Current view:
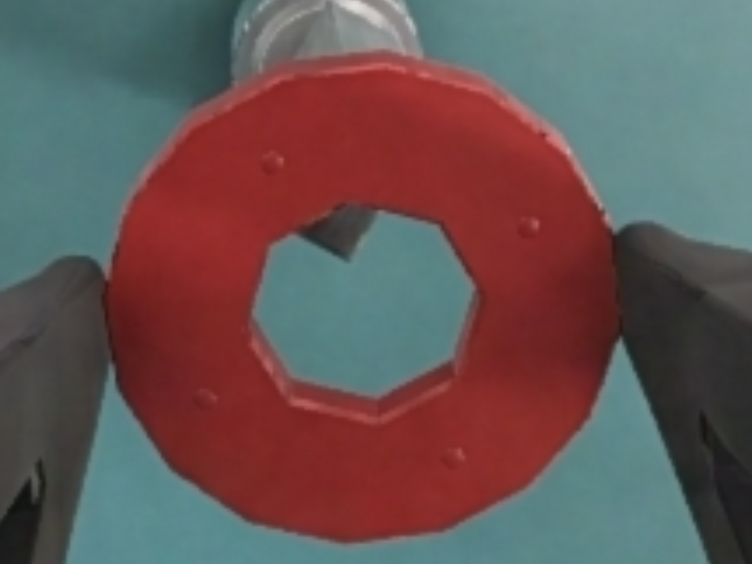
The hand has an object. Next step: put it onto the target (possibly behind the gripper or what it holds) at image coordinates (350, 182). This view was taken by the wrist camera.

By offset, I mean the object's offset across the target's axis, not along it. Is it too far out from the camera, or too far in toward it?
Too far out from the camera, 5.8 mm.

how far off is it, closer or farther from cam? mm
farther, 5.8 mm

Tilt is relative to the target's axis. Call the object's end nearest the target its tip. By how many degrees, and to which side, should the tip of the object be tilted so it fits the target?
2° to the left

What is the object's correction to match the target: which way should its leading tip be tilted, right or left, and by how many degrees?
Left, 2 degrees

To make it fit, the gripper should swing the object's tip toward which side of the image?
Left
